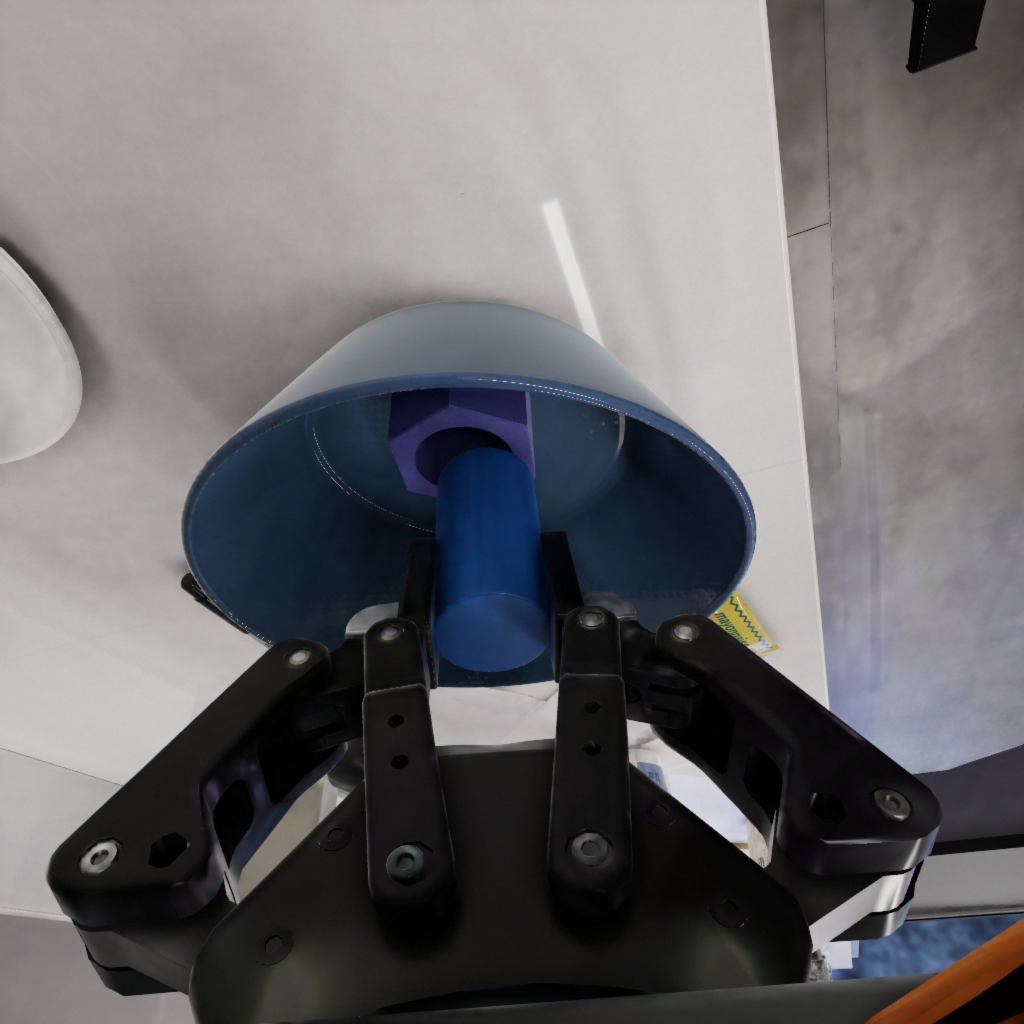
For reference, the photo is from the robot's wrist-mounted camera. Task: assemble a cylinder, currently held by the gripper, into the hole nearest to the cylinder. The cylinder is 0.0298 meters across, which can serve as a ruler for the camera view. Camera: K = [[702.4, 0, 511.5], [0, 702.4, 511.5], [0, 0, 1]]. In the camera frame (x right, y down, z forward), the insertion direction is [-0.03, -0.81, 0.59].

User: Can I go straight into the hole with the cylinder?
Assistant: No. Tilt the cylinder's rear end 14° away from the viewer, pivoting on its leading end. Shift the cylinder 6.7 mm to the left and 5.4 mm toward the viewer. Then guide it straight in.
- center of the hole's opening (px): [464, 460]
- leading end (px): [485, 486]
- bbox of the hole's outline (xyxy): [414, 427, 513, 491]
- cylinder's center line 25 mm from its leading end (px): [488, 540]
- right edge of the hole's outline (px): [513, 460]
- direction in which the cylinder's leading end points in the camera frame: [-0.06, -0.64, 0.77]
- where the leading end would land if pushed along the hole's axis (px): [485, 471]
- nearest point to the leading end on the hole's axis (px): [464, 475]
